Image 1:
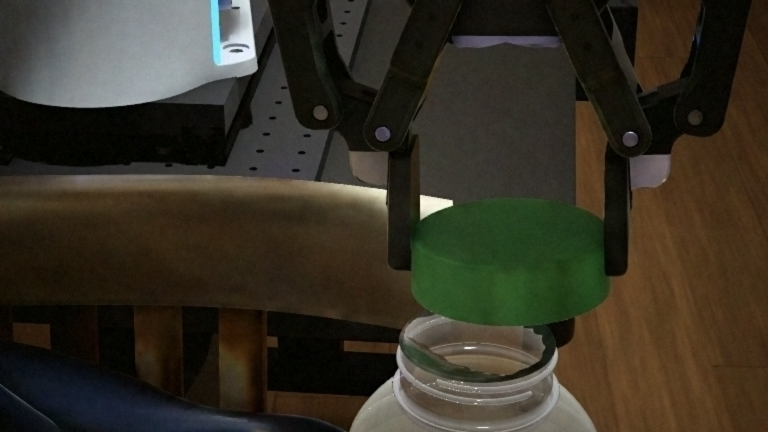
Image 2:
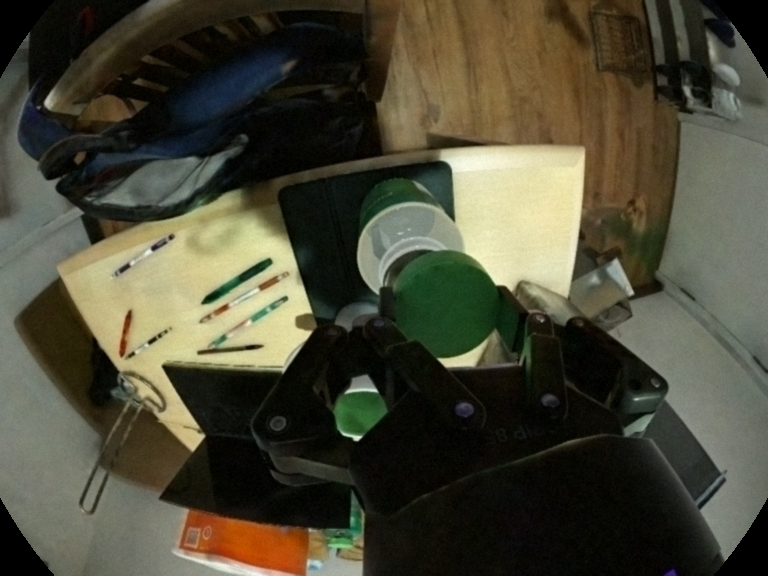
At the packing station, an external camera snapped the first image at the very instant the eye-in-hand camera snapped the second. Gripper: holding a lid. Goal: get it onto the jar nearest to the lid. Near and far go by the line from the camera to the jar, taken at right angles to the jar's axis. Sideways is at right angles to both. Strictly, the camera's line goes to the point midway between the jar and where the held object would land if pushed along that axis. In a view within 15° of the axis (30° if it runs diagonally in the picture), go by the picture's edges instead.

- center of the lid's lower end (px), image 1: (510, 286)
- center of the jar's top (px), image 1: (476, 338)
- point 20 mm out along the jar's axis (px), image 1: (478, 282)
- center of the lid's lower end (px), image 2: (442, 299)
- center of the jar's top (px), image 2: (421, 285)
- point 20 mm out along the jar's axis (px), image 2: (426, 302)
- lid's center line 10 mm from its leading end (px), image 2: (445, 307)
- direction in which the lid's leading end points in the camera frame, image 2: [0.00, -0.42, 0.91]
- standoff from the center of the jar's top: 18.8 mm
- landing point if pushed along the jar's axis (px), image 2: (436, 283)
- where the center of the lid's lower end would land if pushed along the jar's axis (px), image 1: (508, 339)
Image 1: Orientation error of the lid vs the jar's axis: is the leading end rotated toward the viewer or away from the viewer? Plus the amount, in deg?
7° toward
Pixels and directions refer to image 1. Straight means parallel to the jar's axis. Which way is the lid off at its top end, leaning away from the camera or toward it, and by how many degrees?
Away from the camera, 7°
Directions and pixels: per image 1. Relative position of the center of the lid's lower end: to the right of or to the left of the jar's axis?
right
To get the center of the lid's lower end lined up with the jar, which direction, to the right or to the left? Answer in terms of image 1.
left
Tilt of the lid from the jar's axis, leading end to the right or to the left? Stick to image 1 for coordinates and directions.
right
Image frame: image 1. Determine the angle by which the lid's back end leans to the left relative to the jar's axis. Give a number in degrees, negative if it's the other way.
3
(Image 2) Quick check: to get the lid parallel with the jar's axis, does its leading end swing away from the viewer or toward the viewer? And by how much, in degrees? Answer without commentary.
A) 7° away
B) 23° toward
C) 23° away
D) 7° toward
D
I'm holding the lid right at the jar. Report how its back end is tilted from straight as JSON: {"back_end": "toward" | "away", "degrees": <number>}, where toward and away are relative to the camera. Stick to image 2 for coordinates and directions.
{"back_end": "toward", "degrees": 7}
